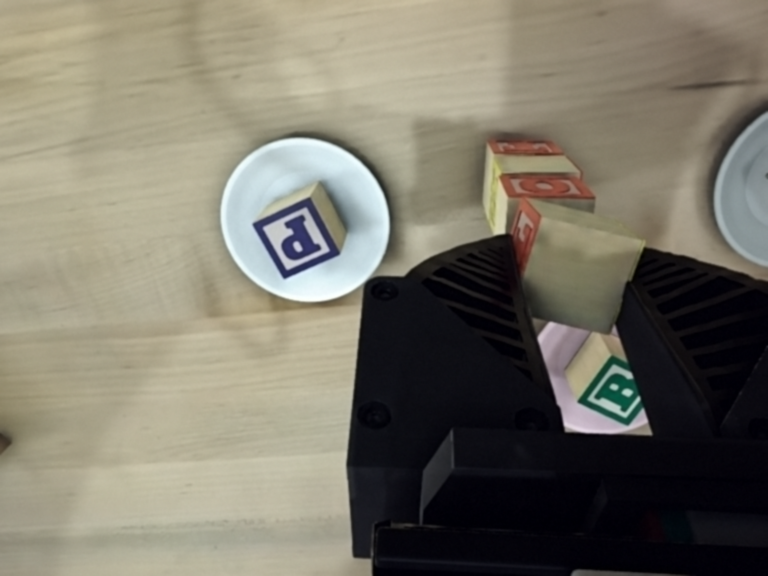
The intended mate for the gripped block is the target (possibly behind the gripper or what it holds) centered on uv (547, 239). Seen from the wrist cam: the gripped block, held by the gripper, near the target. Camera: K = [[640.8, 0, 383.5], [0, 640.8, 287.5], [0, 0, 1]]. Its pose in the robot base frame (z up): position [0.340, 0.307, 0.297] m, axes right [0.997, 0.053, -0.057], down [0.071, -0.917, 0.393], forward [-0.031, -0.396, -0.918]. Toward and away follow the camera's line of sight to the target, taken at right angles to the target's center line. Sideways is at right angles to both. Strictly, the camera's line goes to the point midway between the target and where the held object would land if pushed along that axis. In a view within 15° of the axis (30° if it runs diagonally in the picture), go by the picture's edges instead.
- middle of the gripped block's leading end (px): x=553, y=250
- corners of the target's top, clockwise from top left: x=507, y=194, x=596, y=196, x=585, y=281, x=500, y=279
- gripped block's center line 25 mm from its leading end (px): x=572, y=273
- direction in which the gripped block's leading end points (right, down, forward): [0.04, -0.31, 0.95]
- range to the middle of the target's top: 22.5 cm
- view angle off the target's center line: 22°
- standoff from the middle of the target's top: 12 mm
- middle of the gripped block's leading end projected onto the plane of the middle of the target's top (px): x=547, y=238
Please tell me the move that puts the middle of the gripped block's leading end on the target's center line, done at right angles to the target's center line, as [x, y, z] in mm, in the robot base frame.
[-0.1, -0.1, 0.0]
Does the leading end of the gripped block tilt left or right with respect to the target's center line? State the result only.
left
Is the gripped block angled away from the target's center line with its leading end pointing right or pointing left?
left
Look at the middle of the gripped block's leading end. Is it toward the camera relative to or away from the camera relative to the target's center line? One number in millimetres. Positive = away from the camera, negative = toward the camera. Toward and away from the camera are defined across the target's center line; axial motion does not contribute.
0
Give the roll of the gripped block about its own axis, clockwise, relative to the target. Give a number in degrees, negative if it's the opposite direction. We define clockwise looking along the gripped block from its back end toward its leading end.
13
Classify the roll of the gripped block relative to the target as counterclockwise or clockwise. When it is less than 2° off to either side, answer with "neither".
clockwise
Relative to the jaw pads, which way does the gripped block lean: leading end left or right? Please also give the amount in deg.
0°
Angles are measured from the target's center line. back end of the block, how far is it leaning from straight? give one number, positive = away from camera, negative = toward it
-4°
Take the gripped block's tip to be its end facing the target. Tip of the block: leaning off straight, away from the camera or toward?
Away
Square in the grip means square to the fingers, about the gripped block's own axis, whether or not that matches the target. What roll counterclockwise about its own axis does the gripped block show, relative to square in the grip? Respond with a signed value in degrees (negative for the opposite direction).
-12
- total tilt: 5°
